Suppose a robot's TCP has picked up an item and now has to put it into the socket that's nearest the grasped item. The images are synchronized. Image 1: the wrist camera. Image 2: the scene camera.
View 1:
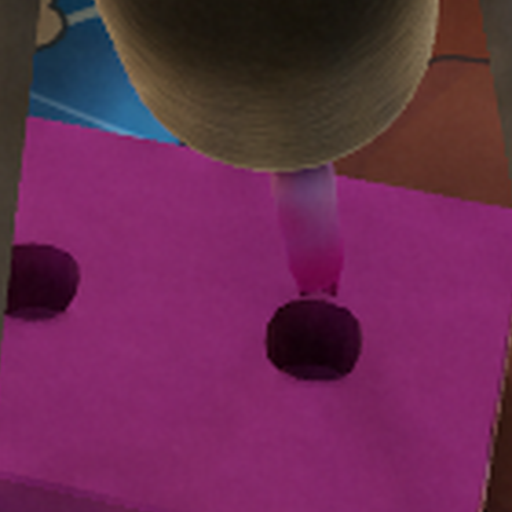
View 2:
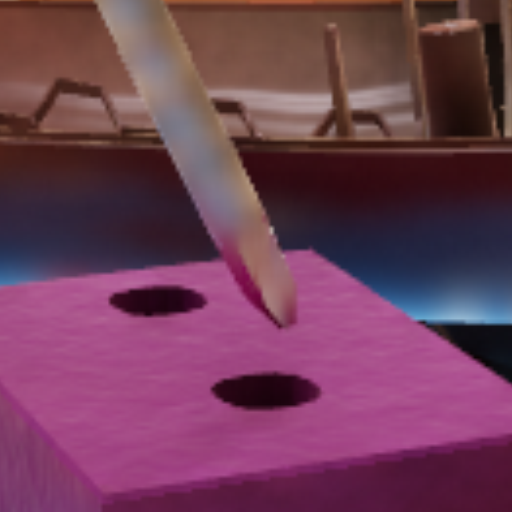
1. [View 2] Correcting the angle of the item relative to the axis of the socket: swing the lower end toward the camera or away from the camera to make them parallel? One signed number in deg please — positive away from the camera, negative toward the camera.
-11.2
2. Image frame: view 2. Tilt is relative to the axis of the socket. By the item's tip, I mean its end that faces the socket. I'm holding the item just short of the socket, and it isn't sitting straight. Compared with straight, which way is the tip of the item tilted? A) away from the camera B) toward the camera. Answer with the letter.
A
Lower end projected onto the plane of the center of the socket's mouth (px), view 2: (288, 387)
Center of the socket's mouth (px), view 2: (266, 390)
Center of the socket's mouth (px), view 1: (313, 339)
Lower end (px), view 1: (320, 287)
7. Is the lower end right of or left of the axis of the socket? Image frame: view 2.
Right
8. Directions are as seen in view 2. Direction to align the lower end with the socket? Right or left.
Left
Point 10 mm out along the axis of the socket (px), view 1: (317, 272)
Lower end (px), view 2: (287, 326)
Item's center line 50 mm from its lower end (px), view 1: (296, 136)
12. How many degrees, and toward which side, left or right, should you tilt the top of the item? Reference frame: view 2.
22.8 degrees, right
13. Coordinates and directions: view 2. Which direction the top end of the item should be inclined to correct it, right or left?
It should be inclined to the right.
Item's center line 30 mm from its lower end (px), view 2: (137, 17)
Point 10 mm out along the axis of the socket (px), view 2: (265, 275)
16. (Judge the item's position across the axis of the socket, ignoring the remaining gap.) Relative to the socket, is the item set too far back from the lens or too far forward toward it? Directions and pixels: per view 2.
Too far back from the lens, 1 mm.
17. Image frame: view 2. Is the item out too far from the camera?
Yes
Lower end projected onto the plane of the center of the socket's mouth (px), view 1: (317, 322)
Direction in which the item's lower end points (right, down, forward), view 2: [0.41, 0.82, 0.39]
